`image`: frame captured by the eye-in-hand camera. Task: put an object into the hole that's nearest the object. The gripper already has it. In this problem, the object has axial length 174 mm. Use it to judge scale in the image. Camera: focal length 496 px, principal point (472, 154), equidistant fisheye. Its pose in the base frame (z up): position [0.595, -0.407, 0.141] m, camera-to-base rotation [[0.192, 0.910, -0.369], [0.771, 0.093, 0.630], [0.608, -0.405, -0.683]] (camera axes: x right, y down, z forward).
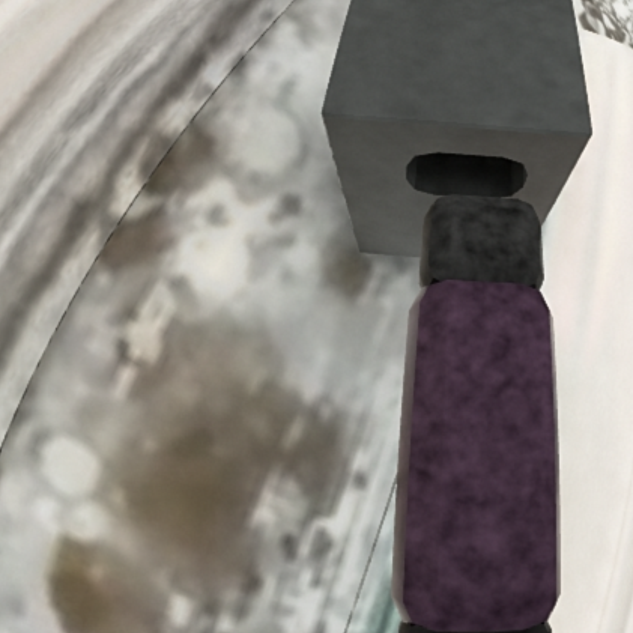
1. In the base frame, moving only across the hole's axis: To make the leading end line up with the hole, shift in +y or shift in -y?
+y

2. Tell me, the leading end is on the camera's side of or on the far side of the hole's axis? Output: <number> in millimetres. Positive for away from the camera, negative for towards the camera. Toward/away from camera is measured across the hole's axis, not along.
-7.7

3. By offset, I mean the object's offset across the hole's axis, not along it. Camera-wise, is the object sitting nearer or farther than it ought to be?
nearer

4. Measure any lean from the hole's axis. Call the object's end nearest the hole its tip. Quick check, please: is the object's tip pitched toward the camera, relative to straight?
No

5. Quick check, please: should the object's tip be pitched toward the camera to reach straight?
Yes

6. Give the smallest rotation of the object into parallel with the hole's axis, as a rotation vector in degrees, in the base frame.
[2, 6, 4]

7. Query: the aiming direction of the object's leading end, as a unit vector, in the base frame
[-0.93, 0.34, -0.10]

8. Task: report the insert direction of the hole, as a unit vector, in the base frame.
[-0.96, 0.27, 0.00]

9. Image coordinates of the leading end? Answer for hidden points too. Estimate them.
(481, 207)

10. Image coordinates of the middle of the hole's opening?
(466, 177)

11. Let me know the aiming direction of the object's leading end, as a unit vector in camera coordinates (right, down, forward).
[0.02, -0.78, 0.63]

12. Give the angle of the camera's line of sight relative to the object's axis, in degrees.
57°

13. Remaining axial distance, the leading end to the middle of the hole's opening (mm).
9.7 mm

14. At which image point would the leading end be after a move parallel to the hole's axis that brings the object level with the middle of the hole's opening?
(482, 155)

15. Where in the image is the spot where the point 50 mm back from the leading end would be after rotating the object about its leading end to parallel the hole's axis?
(474, 536)
